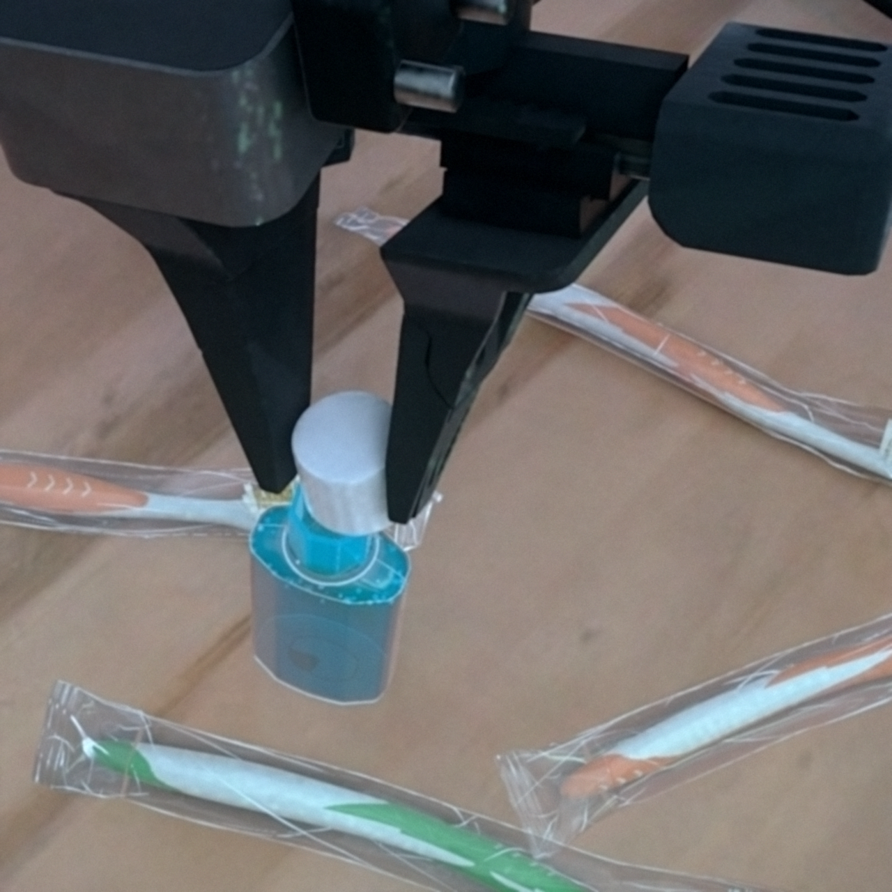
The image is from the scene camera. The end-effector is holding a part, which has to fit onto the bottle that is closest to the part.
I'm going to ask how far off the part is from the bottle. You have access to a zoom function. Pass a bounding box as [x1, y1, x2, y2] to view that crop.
[210, 350, 490, 630]
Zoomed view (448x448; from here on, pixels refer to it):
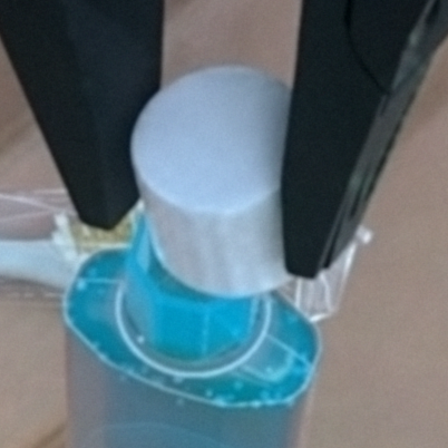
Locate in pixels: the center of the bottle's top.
[196, 251]
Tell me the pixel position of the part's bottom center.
[242, 220]
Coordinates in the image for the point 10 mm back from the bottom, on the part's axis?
[230, 175]
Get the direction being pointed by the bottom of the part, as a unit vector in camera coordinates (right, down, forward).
[0.09, 0.58, 0.81]
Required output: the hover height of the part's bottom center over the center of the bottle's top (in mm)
5.5
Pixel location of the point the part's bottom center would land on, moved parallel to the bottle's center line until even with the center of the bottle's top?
[240, 240]
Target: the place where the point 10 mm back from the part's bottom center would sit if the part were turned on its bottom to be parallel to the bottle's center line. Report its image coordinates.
[246, 182]
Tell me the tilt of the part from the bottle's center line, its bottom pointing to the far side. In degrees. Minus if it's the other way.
-6
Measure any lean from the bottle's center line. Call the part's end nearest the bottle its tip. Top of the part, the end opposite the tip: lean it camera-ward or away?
Camera-ward
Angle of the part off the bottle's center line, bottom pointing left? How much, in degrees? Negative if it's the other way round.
-11
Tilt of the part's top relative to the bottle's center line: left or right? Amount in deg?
11 degrees left
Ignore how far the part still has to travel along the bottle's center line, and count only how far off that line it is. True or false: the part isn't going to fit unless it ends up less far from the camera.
True
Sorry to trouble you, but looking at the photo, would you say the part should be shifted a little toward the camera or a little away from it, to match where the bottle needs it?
toward
